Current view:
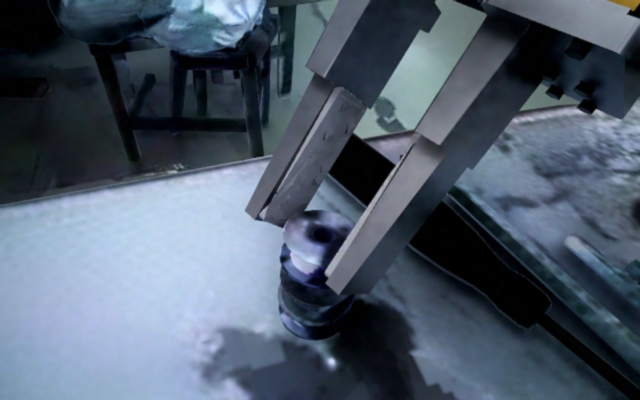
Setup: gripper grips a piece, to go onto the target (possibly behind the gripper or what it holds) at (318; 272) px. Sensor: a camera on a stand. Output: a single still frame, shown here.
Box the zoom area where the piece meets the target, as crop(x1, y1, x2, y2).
crop(250, 200, 390, 340)
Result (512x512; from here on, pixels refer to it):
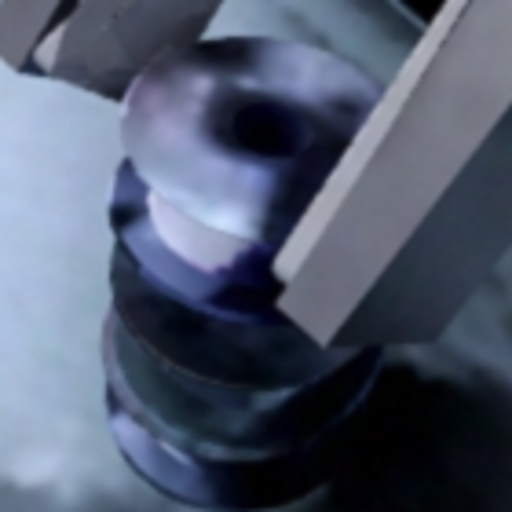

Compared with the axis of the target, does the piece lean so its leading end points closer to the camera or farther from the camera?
closer

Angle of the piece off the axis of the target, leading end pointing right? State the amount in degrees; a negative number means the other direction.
-8

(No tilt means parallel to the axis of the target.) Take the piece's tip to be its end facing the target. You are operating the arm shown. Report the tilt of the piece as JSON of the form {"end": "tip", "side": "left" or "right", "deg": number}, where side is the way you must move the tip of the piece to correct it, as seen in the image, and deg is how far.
{"end": "tip", "side": "right", "deg": 8}
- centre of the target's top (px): (252, 265)
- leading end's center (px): (252, 218)
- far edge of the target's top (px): (256, 153)
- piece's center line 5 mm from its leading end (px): (262, 169)
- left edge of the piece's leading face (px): (106, 198)
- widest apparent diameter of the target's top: 286 px
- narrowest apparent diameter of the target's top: 233 px
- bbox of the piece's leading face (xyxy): [107, 119, 394, 329]
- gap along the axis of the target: 0.005 m
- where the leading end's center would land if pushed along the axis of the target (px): (250, 260)
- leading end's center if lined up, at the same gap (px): (253, 223)
